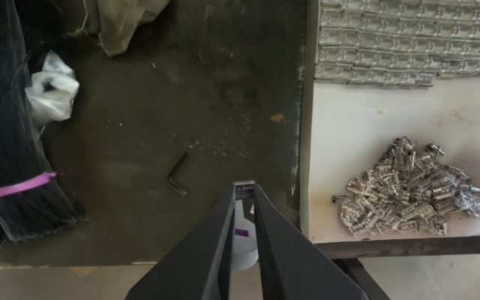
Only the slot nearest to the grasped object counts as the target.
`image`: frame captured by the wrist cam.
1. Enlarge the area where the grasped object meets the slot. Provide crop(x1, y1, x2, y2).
crop(190, 170, 290, 270)
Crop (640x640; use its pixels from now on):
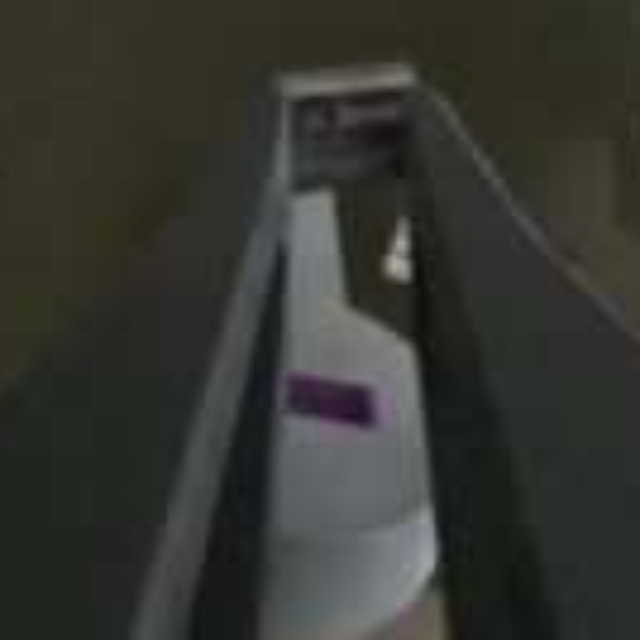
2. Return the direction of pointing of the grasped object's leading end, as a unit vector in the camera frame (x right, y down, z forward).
[0.04, 0.98, 0.22]
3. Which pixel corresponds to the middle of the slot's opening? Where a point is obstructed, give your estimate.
(299, 394)
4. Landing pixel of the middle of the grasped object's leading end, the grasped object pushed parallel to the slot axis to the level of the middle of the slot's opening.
(298, 396)
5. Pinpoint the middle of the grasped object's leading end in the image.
(347, 182)
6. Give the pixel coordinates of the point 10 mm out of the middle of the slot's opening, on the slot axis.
(316, 320)
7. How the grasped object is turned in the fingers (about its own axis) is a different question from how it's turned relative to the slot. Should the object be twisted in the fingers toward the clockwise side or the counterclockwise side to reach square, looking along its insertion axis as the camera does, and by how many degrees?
the clockwise side, 11.2 degrees
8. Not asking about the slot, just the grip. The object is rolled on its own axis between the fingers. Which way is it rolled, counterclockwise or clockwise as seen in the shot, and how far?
Counterclockwise, 11.2°
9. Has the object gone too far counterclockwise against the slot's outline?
Yes
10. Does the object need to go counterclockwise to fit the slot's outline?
No
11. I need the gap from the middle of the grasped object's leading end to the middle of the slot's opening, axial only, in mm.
28 mm
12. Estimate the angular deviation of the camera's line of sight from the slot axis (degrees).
52.0°
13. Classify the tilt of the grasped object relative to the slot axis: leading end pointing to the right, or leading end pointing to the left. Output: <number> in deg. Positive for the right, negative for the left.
13.5
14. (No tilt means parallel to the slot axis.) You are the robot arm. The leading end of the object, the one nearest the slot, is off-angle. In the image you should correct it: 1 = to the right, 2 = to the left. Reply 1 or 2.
2
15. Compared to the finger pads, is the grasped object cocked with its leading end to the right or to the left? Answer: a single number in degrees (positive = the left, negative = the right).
-0.1
